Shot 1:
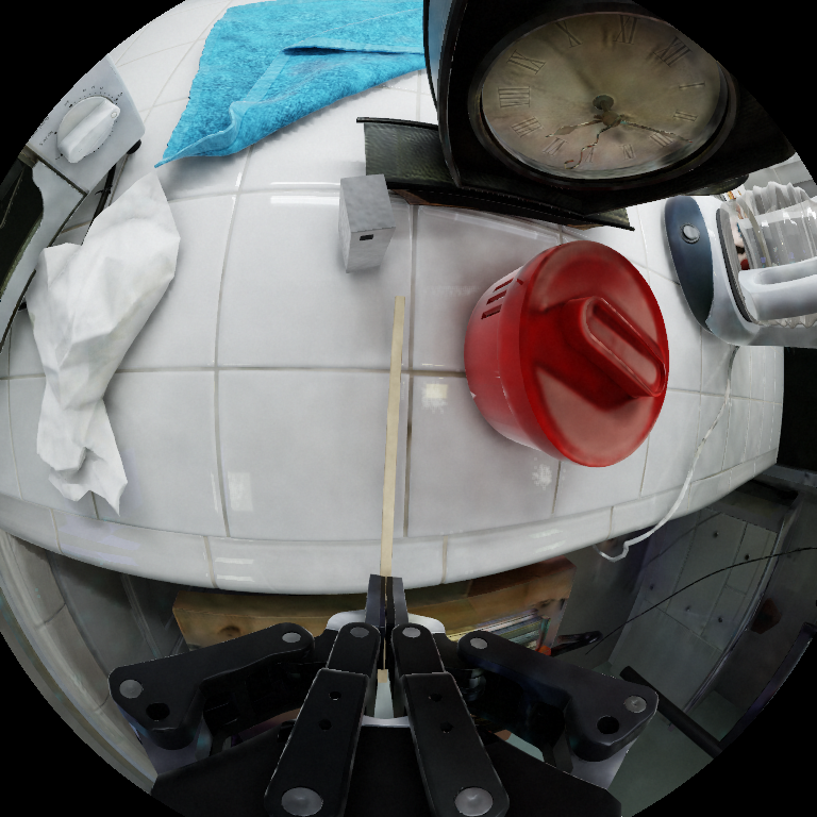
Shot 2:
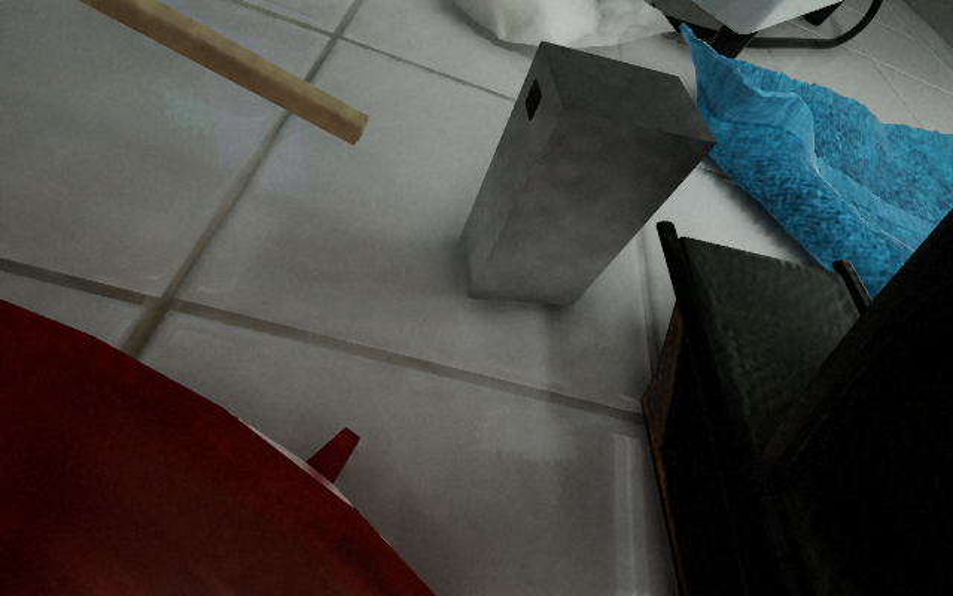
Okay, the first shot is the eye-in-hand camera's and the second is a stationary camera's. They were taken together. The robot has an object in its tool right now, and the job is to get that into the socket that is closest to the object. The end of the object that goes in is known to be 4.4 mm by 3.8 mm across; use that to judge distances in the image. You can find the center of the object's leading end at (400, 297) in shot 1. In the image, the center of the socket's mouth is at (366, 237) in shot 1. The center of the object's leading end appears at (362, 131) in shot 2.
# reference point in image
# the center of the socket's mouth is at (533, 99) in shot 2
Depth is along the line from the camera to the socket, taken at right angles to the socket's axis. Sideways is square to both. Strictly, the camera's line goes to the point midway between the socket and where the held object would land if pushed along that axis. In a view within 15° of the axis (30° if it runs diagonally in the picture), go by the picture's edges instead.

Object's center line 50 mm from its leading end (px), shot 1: (393, 412)
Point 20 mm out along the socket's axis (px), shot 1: (375, 279)
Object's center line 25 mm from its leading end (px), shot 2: (191, 39)
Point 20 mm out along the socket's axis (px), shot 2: (420, 75)
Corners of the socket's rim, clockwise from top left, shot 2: (536, 75), (542, 96), (530, 123), (524, 102)
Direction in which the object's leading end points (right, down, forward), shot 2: [0.87, 0.41, 0.28]
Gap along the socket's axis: 29 mm
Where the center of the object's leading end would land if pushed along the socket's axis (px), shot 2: (532, 160)
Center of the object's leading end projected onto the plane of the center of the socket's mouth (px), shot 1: (387, 239)

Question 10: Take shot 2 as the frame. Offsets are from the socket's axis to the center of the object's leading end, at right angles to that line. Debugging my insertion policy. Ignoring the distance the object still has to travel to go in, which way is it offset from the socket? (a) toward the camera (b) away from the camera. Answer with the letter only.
a

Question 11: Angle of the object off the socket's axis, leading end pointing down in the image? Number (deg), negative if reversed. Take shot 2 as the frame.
18

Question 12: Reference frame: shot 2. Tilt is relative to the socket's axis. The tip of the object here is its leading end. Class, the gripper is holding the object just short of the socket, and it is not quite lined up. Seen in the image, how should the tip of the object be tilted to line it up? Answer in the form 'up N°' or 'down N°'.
up 18°

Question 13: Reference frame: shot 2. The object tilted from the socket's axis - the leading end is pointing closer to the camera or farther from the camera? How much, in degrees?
Closer, 8 degrees

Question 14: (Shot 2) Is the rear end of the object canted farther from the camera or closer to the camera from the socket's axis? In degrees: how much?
Farther, 8 degrees

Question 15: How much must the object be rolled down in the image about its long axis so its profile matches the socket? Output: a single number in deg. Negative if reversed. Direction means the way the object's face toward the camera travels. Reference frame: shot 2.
10

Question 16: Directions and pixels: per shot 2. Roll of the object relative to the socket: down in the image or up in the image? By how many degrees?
Up, 10 degrees

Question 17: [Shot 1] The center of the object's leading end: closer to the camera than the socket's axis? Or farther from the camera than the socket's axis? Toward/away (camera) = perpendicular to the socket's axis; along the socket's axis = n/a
Farther

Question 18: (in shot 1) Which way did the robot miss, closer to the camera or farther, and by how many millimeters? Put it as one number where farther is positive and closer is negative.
+7 mm
